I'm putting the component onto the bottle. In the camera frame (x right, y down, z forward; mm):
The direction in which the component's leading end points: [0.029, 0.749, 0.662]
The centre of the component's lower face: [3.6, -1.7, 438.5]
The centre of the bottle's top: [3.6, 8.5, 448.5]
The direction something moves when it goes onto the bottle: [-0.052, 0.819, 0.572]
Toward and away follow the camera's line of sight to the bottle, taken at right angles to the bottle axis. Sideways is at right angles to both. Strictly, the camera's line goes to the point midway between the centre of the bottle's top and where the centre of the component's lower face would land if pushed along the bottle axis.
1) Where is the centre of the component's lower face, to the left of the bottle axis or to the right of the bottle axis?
Left
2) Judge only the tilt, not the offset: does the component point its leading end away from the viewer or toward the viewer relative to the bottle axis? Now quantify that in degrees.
7° away
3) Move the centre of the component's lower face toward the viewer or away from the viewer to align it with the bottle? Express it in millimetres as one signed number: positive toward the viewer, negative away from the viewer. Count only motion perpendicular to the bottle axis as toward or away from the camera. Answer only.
-2.3
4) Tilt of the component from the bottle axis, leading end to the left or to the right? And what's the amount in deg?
4° right
